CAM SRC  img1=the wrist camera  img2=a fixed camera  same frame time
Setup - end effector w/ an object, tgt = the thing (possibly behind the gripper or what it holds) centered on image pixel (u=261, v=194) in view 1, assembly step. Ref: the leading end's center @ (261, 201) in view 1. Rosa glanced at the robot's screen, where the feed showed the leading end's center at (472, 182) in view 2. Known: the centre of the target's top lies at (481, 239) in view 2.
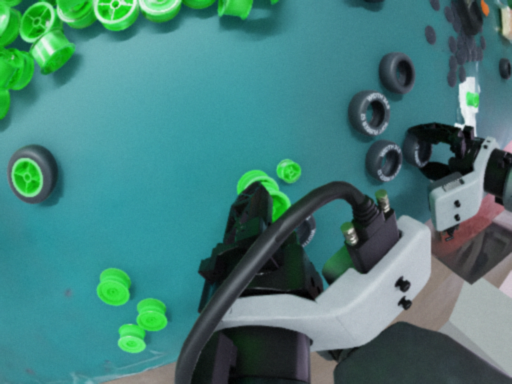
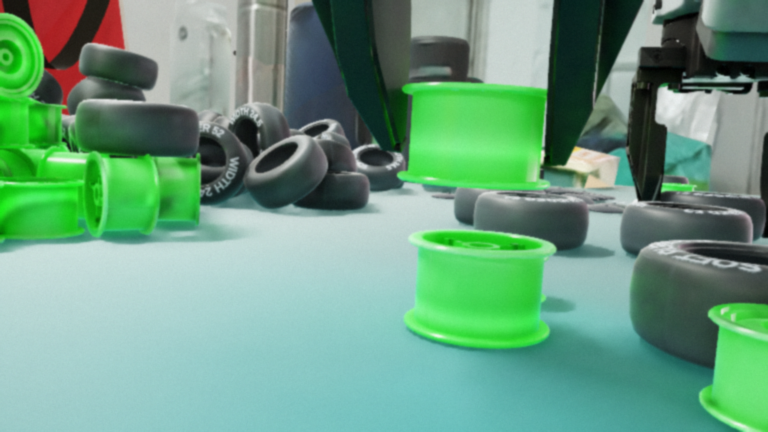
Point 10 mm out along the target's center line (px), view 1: (265, 199)
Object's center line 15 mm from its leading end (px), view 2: (477, 115)
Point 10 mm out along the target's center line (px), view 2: (484, 196)
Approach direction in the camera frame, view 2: [-0.05, 0.99, 0.11]
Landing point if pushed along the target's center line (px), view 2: (468, 241)
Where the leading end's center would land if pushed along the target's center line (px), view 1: (256, 195)

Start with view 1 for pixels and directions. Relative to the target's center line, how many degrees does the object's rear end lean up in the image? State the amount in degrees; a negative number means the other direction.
-1

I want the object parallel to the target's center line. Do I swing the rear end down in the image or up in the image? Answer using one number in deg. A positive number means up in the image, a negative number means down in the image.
1
